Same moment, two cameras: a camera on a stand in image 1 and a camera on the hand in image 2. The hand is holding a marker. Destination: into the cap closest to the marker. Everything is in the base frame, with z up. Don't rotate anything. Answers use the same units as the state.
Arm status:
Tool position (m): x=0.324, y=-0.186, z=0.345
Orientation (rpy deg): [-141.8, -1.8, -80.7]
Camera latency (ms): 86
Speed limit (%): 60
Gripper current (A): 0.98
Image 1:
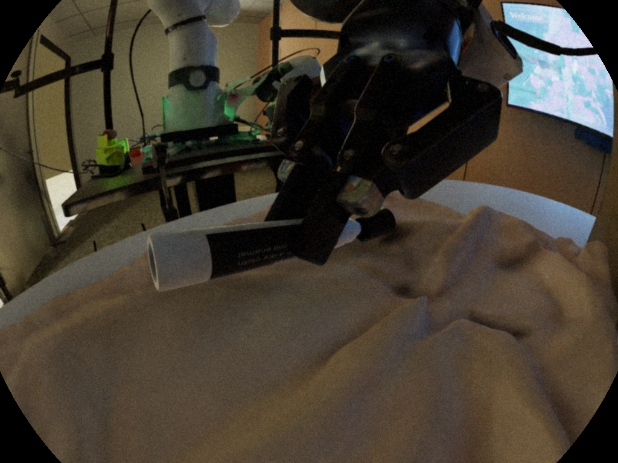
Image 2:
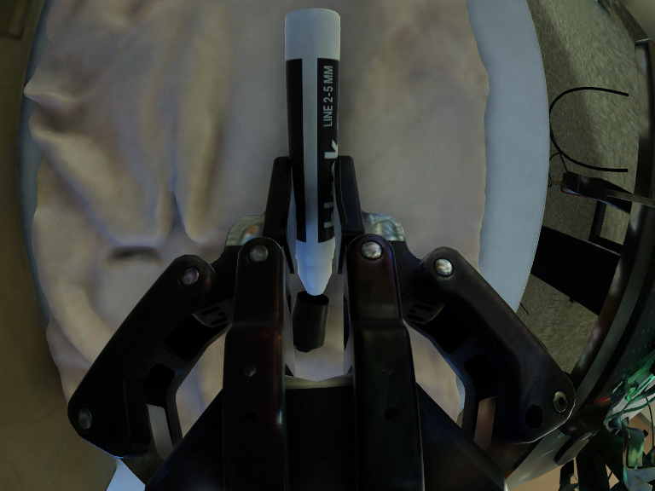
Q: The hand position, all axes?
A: x=0.324, y=-0.186, z=0.345
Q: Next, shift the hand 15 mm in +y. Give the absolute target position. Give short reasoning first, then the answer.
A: Now at x=0.324, y=-0.186, z=0.345
Move by x=0.000, y=0.015, z=0.000
x: 0.324 + 0.000 = 0.324
y: -0.186 + 0.015 = -0.171
z: 0.345 + 0.000 = 0.345
Final answer: x=0.324, y=-0.171, z=0.345
